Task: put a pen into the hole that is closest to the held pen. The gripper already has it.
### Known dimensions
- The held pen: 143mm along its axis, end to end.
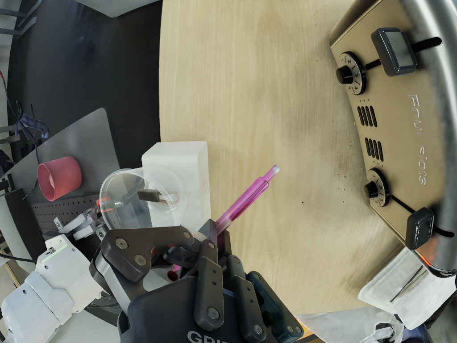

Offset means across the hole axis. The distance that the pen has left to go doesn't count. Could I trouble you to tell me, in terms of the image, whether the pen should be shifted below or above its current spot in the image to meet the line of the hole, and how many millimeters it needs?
Below, 4.2 mm

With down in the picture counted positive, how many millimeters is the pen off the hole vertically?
-4.2 mm

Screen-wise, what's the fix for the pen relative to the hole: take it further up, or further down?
Take it further down on the screen.

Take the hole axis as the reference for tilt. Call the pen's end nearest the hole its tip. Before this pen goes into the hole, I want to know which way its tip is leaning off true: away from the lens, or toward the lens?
Toward the lens

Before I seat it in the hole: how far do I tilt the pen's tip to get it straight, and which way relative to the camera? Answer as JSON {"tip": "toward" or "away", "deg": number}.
{"tip": "away", "deg": 4.5}

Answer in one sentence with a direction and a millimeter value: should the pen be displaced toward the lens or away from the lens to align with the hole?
It should be displaced 3.0 mm toward the lens.

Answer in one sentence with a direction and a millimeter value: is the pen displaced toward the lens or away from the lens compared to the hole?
It is displaced 3.0 mm away from the lens.

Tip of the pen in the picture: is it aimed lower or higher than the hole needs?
lower
